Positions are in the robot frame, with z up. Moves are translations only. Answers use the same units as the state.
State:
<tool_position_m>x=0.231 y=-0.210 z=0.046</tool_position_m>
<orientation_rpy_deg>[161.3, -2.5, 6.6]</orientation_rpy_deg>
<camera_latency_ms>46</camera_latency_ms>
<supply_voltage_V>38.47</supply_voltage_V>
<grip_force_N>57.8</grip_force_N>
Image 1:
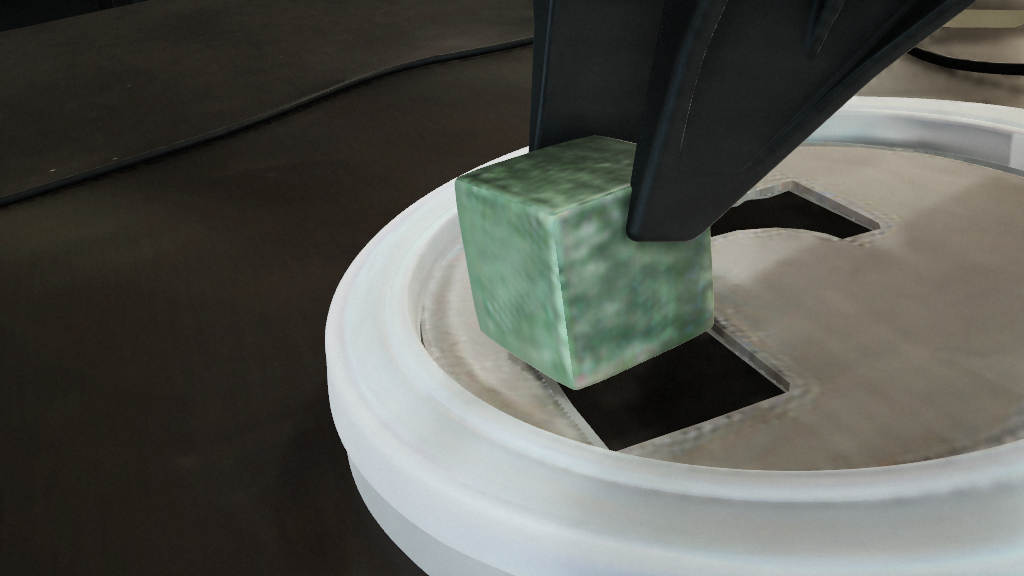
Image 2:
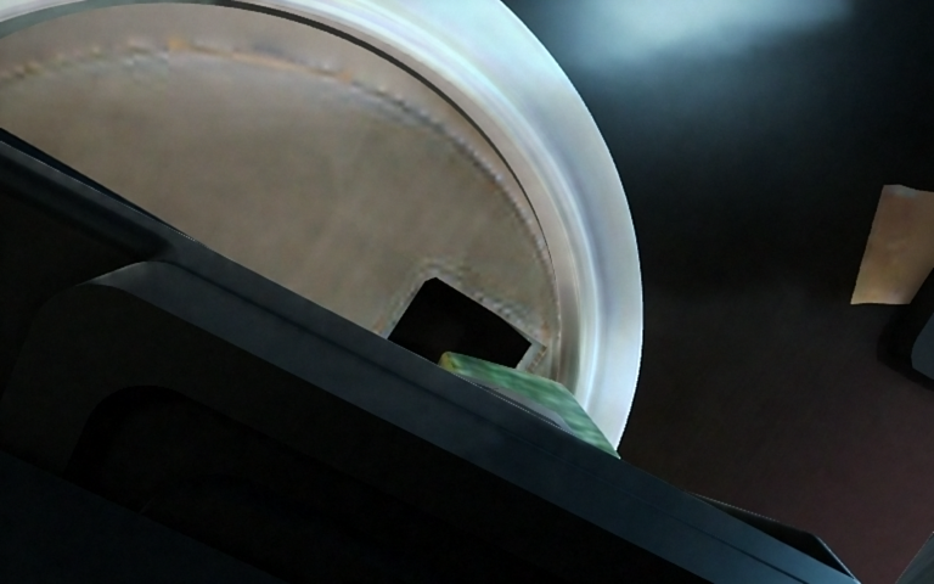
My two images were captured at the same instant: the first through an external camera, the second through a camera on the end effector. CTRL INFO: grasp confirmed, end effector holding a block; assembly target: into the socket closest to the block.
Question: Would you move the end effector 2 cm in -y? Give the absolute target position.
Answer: x=0.231 y=-0.230 z=0.046

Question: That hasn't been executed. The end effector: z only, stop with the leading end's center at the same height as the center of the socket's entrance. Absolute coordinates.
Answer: x=0.231 y=-0.210 z=0.038
